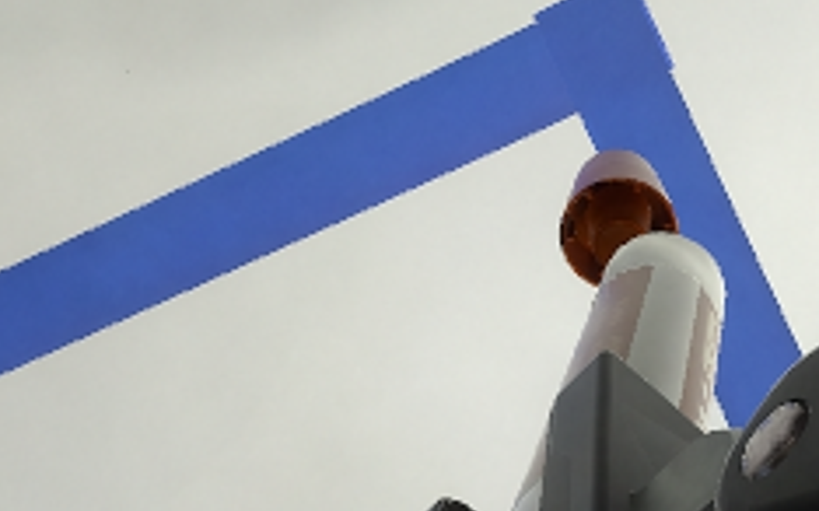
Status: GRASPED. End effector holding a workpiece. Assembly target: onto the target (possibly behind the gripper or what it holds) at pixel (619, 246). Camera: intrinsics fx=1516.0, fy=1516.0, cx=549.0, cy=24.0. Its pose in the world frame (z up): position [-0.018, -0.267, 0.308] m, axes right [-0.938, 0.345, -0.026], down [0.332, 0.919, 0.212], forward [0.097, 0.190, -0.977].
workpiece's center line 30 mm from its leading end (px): (645,362)

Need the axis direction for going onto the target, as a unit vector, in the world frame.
[0.00, 0.00, -1.00]
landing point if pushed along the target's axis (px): (658,249)

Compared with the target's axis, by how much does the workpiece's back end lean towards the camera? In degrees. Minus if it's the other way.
6

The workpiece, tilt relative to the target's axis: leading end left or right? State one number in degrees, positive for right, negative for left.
6

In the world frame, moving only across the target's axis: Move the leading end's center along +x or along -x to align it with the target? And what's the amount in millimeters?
+x, 5.5 mm

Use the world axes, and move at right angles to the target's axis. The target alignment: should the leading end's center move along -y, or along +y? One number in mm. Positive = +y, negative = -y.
-2.3
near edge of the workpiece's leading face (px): (658,231)
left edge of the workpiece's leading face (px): (602,294)
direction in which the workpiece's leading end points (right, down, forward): [0.15, -0.12, 0.98]

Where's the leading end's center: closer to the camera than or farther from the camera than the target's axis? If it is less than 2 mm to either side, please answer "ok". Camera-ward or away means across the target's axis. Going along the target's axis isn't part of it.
ok

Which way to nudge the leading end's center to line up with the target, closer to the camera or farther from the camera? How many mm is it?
closer, 0.9 mm
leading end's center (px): (663,291)

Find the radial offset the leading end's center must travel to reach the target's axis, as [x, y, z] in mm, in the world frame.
[5.5, -2.3, 0.0]

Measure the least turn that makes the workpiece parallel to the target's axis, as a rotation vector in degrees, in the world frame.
[-7, -5, 0]
